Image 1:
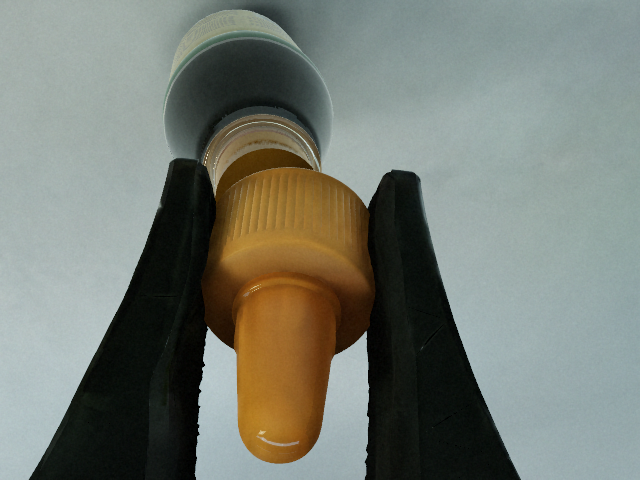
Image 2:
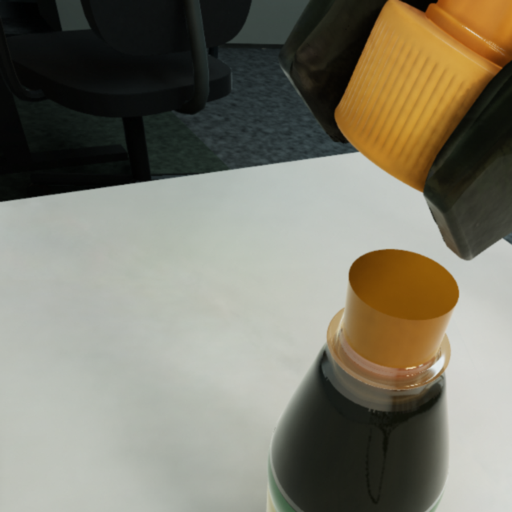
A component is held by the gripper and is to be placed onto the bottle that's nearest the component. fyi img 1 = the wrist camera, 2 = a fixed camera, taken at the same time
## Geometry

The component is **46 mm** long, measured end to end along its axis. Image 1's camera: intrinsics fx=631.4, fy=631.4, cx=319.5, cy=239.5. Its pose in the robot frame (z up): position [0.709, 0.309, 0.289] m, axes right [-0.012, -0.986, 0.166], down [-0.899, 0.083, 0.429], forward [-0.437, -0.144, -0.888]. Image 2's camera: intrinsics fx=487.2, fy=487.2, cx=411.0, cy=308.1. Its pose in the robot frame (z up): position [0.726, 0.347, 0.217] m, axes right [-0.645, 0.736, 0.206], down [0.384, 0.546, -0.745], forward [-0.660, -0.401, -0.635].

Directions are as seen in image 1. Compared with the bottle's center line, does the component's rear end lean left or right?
Left
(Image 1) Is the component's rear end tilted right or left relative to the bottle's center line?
Left
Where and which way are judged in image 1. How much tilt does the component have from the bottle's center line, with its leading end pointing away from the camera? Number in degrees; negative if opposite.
-12
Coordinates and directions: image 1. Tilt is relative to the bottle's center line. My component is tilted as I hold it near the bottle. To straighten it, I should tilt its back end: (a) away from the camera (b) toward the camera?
b
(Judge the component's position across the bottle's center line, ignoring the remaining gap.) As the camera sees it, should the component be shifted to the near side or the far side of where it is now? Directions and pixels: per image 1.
the far side
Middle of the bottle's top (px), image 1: (269, 200)
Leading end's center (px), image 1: (291, 234)
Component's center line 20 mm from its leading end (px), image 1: (287, 311)
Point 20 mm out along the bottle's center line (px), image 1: (278, 236)
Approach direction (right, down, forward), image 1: [-0.17, -0.43, 0.89]
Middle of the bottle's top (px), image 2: (404, 281)
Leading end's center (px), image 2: (413, 155)
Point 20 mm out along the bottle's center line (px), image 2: (424, 203)
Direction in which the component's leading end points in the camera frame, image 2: [-0.47, 0.71, 0.52]
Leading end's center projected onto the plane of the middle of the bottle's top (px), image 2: (384, 285)
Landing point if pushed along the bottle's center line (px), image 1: (275, 179)
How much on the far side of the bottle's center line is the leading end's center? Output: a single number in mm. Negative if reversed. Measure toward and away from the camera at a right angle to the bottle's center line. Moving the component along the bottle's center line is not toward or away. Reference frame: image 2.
-3
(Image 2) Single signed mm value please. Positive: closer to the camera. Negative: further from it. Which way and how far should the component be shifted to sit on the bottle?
-3
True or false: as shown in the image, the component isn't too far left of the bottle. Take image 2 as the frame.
False
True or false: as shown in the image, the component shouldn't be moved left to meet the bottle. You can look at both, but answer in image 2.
True
